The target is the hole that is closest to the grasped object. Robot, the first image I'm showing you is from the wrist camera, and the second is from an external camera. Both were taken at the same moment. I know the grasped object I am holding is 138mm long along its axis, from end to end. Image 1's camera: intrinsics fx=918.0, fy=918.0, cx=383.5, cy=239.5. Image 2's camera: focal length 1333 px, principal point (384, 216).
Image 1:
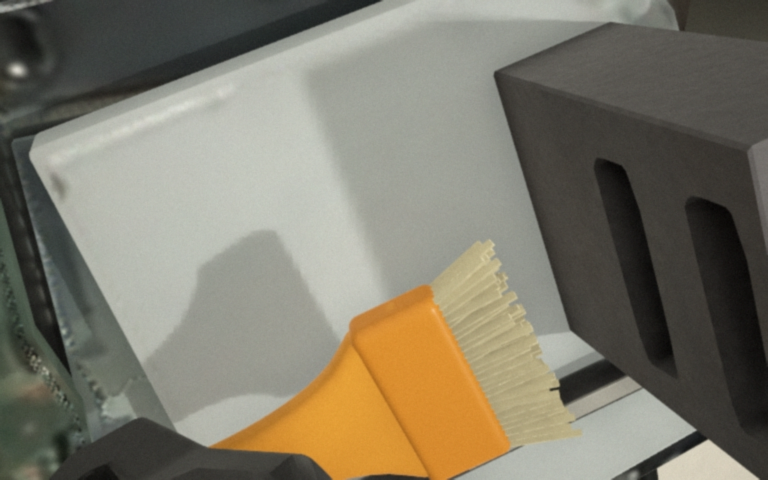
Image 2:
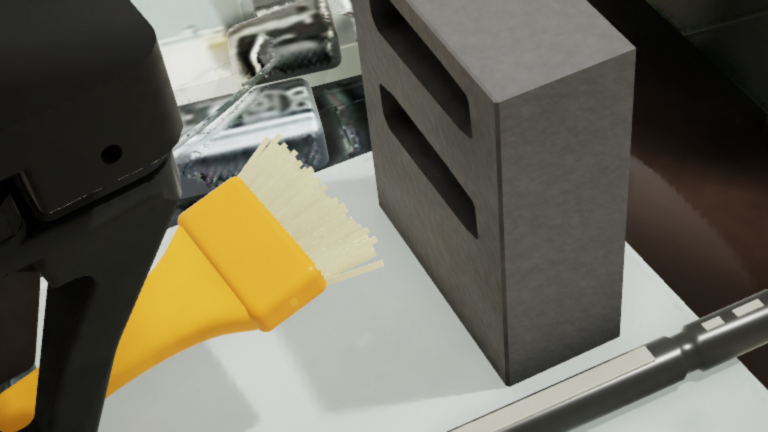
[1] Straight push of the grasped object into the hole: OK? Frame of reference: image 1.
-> Not yet. Swing the grasped object's tail end 15 degrees towards the camera, pivoting on its leading end. Move the grasped object 2 mm up in the image and 2 mm away from the camera. Then slide it straight in.

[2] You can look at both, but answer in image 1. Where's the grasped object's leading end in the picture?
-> (538, 336)

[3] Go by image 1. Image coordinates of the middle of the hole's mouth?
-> (637, 272)

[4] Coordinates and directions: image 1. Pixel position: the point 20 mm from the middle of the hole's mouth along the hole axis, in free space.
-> (530, 323)

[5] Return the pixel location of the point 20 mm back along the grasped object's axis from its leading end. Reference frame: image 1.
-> (423, 389)

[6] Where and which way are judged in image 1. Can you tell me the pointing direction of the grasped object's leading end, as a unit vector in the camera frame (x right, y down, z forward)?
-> [0.90, -0.43, -0.10]

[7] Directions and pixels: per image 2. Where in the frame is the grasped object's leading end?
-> (331, 191)

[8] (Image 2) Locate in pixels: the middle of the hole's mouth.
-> (426, 158)

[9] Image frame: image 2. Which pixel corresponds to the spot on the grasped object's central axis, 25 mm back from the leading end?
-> (221, 271)

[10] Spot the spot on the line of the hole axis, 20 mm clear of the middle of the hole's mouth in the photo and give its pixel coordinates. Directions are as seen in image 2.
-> (331, 197)

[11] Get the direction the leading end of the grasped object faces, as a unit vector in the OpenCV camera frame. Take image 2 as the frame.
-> [0.79, -0.59, 0.15]

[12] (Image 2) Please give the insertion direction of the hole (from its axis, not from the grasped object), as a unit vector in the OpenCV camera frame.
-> [0.90, -0.37, 0.25]

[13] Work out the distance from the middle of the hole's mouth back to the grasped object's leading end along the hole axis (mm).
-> 20

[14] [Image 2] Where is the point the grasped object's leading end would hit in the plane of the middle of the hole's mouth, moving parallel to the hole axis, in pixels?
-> (428, 152)

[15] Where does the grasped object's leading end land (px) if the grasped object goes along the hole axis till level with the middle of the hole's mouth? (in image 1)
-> (648, 283)

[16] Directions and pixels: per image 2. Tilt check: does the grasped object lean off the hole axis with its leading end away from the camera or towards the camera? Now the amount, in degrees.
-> 5 degrees towards

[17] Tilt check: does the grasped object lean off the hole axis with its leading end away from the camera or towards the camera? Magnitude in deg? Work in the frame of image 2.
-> 5 degrees towards
